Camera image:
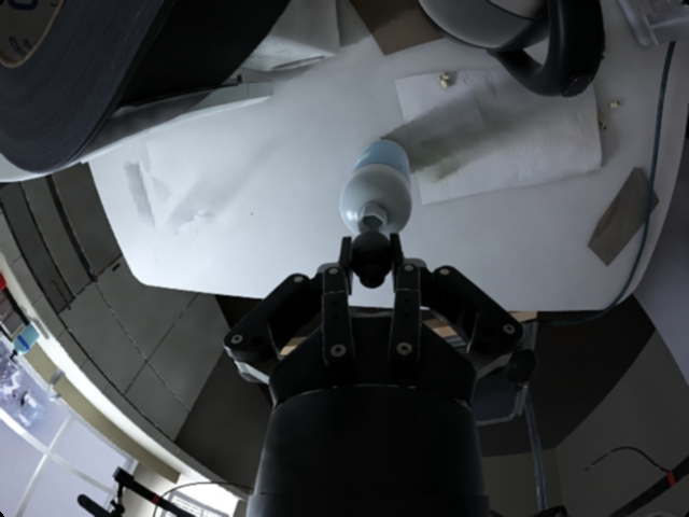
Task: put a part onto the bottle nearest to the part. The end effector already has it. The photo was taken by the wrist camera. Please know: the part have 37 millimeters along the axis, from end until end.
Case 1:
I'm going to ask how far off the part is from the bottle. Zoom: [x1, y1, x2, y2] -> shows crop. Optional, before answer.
[330, 190, 440, 300]
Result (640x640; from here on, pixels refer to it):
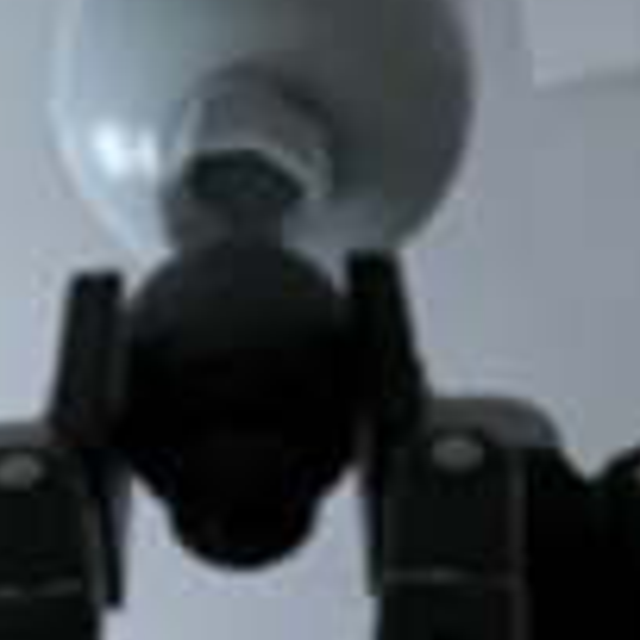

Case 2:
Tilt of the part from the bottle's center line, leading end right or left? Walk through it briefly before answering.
Leading end at [238, 334]
30 mm back along its center line: [241, 485]
If it were straight, that would be at [209, 481]
The difference has a component of 32.2 px right
At about 9.56 px/mm, that's 32.2 / 9.56 = 3.4 mm
Its back end leans asin(3.4 / 30) = 7° that way, so its leading end points left
=> Left

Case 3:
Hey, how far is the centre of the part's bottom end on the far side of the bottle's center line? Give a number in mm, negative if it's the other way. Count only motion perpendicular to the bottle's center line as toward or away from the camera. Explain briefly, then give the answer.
Leading end at [238, 334], bottle at [238, 212]
Gap along the axis ≈ 23.1 mm
Pushed straight on, it lands at [255, 244]
Its miss has a component of 27.4 px farther from the camera
Scale that way ≈ 6.72 px/mm
Offset = 27.4 / 6.72 = 4.1 mm
=> +4.1

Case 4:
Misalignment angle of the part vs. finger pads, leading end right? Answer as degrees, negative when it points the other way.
0

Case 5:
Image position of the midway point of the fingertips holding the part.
[237, 332]

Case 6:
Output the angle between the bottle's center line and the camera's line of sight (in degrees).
28°

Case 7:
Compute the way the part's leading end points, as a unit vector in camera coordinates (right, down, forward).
[0.06, -0.56, 0.83]
